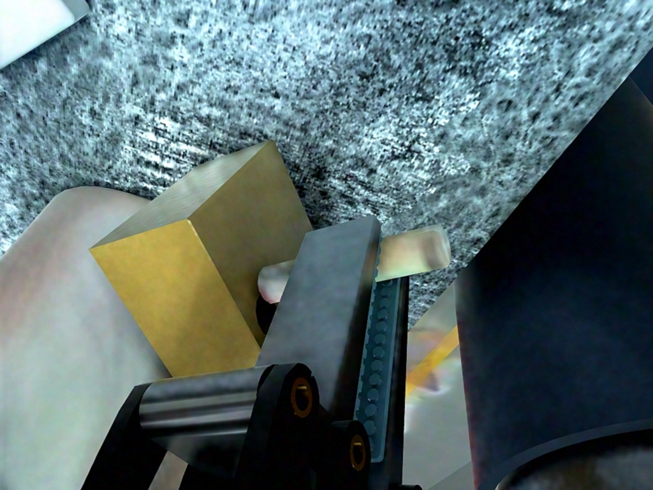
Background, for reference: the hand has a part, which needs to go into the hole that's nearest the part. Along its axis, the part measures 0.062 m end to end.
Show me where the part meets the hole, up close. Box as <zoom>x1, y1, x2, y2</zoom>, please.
<zoom>160, 190, 350, 380</zoom>
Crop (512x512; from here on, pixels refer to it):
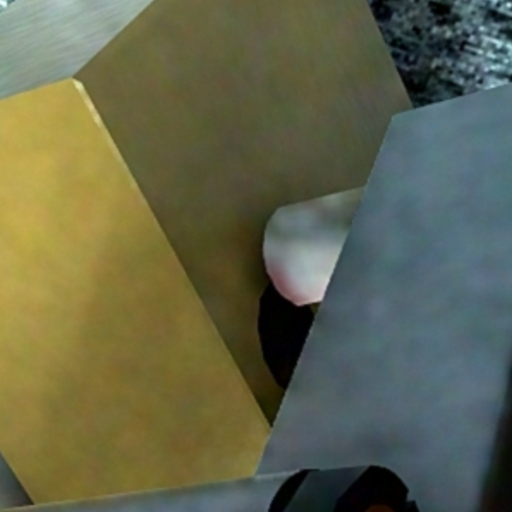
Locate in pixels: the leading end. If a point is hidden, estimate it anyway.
(287, 257)
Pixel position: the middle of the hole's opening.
(289, 335)
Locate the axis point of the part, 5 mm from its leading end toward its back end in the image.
(320, 249)
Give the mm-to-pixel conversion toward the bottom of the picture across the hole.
8.0
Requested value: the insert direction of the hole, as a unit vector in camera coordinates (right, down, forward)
[-0.91, 0.23, 0.36]
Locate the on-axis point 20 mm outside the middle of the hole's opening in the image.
(433, 306)
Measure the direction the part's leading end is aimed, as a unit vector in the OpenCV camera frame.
[-0.87, 0.22, 0.45]
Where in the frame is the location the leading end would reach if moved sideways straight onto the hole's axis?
(303, 332)
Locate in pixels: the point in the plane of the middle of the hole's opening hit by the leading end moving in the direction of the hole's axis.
(273, 260)
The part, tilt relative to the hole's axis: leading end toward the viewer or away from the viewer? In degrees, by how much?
away, 6 degrees
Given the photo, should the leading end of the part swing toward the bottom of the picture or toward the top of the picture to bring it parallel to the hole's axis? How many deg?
0 degrees
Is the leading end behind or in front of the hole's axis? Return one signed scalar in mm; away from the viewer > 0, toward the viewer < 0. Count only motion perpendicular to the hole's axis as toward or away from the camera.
-0.1
